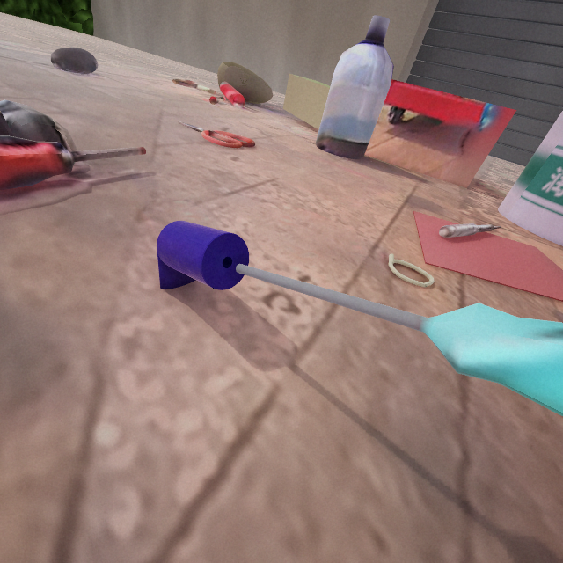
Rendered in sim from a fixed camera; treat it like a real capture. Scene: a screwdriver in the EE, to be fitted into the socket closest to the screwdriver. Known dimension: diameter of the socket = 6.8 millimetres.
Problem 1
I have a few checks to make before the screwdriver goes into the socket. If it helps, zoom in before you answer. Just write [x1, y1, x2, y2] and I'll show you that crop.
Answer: [180, 210, 280, 310]
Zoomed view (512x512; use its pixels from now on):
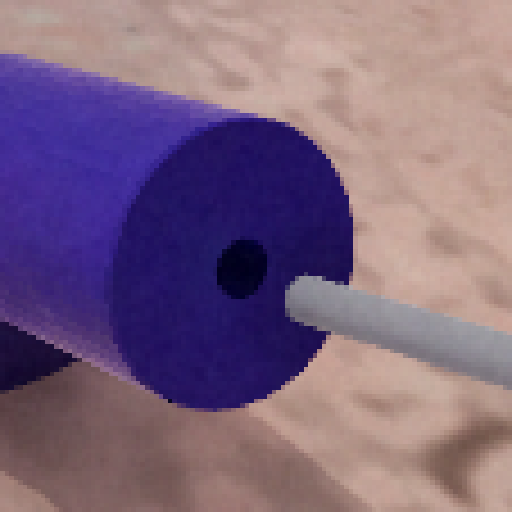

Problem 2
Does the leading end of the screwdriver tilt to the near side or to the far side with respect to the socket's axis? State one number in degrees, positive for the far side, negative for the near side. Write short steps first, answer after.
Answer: If it were straight, the screwdriver would be seen about 42° from end-on
It's seen about 43° from end-on
Its rear end leans 43 - 42 = 1° to the far side, so its leading end points to the near side
So: -1

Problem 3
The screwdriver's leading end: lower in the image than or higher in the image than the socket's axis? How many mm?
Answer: Lower, 0.7 mm

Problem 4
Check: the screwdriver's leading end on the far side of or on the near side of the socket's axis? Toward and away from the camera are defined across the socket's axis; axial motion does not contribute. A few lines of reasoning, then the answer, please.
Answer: Leading end at (303, 298), socket at (242, 268)
Gap along the axis ≈ 8.1 mm
Pushed straight in, it lands at (257, 281)
Its miss has a component of 18.2 px to the far side
Scale that way ≈ 7.05 px/mm
Offset = 18.2 / 7.05 = 2.6 mm
So: Far side

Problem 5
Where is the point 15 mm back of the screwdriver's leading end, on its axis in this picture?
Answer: (402, 328)

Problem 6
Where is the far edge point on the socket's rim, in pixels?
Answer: (265, 277)

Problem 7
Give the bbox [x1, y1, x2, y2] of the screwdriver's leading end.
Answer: [285, 275, 322, 322]

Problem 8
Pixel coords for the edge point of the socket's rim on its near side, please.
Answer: (219, 259)

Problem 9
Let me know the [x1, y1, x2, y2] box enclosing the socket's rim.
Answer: [216, 237, 268, 299]

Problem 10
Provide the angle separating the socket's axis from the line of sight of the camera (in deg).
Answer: 40°

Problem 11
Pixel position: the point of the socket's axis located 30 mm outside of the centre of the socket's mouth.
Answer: (433, 339)

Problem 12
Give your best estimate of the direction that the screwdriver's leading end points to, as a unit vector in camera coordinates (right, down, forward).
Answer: [-0.76, -0.23, 0.60]

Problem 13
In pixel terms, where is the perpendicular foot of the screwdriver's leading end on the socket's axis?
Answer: (289, 286)

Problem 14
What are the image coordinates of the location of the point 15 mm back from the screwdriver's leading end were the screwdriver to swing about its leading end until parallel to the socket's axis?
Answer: (398, 334)
